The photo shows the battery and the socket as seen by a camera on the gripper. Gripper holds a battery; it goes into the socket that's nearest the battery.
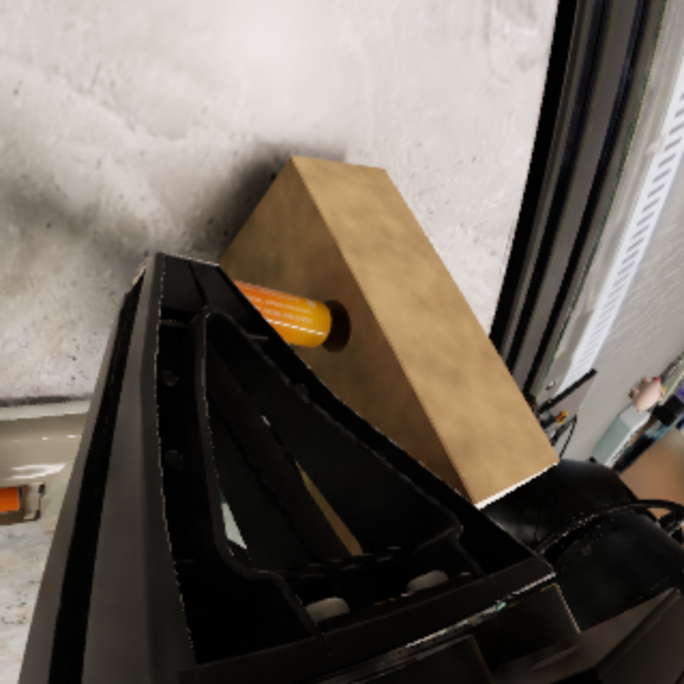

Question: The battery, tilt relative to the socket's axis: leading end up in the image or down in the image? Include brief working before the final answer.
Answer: Leading end at (317,324)
10 mm back along its center line: (282,317)
If it were straight, that would be at (281,327)
The difference has a component of 10.1 px up in the image
At about 4.71 px/mm, that's 10.1 / 4.71 = 2.1 mm
Its back end leans asin(2.1 / 10) = 12° that way, so its leading end points down in the image
So: Down

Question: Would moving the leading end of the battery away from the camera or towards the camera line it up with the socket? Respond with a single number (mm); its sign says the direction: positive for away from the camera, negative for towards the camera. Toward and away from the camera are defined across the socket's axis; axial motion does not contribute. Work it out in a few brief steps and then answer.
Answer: Leading end at (317,324), socket at (332,326)
Gap along the axis ≈ 3.1 mm
Pushed straight in, it lands at (327,324)
Its miss has a component of 4.5 px away from the camera
Scale that way ≈ 2.95 px/mm
Offset = 4.5 / 2.95 = 1.5 mm
So: -1.5
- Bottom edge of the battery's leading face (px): (315,347)
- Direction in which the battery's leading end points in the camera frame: [0.74, 0.27, 0.61]
